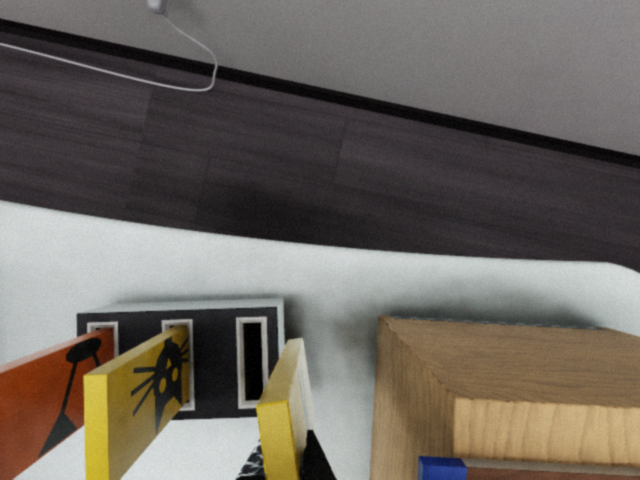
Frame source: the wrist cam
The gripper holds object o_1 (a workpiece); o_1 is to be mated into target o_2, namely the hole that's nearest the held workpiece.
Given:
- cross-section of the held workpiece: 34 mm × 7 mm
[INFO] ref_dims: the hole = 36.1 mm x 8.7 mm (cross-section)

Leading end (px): [300, 377]
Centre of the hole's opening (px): [252, 362]
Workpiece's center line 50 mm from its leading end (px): [294, 416]
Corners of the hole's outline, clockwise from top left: [239, 321], [262, 320], [265, 403], [242, 404]
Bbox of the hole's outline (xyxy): [239, 320, 265, 404]
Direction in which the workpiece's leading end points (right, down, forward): [-0.01, 0.10, 0.99]
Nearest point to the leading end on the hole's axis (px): [250, 366]
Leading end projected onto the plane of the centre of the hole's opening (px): [301, 373]
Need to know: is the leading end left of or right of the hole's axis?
Right
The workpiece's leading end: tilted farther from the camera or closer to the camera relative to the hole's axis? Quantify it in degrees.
Farther, 5°
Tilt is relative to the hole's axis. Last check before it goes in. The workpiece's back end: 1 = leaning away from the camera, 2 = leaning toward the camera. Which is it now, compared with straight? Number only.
2
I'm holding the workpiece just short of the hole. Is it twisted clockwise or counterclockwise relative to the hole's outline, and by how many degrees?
Counterclockwise, 7 degrees.
